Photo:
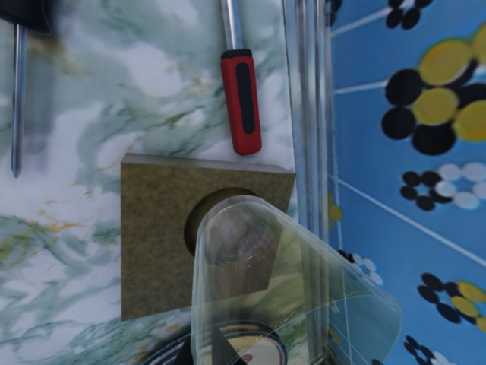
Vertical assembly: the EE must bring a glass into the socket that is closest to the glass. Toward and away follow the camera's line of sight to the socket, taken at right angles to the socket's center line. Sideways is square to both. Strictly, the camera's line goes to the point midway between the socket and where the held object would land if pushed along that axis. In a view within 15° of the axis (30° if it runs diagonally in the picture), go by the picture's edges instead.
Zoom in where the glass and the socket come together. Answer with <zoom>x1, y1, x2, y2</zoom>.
<zoom>150, 115, 400, 365</zoom>
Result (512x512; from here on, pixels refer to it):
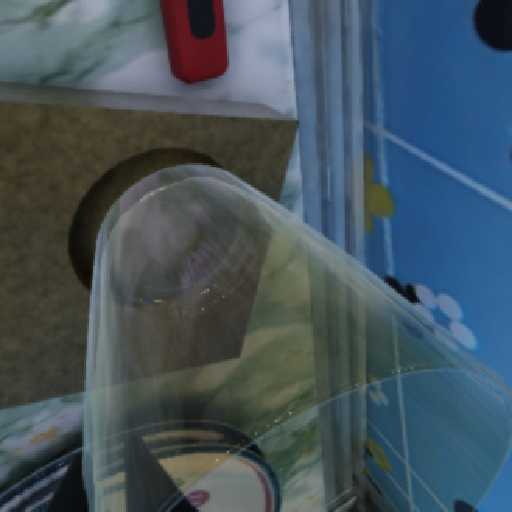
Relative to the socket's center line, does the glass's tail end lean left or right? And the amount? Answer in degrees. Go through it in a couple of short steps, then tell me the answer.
Leading end at (180, 236)
50 mm back along its center line: (233, 347)
If it were straight, that would be at (250, 337)
The difference has a component of 20.0 px left
At about 3.87 px/mm, that's 20.0 / 3.87 = 5.2 mm
Its tail end leans asin(5.2 / 50) = 6° that way, so its leading end points right
Answer: 6° left
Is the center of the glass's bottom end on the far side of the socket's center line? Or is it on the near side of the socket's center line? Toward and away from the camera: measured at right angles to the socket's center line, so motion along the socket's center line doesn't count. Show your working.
Leading end at (180, 236), socket at (160, 231)
Gap along the axis ≈ 4.2 mm
Pushed straight in, it lands at (176, 230)
Its miss has a component of 8.6 px to the far side
Scale that way ≈ 2.13 px/mm
Offset = 8.6 / 2.13 = 4.0 mm
Answer: Far side
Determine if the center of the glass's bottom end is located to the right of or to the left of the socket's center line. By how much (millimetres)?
4.9 mm right
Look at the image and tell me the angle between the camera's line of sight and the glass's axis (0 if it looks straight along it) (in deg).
39
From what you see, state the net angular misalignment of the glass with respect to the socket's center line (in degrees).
6
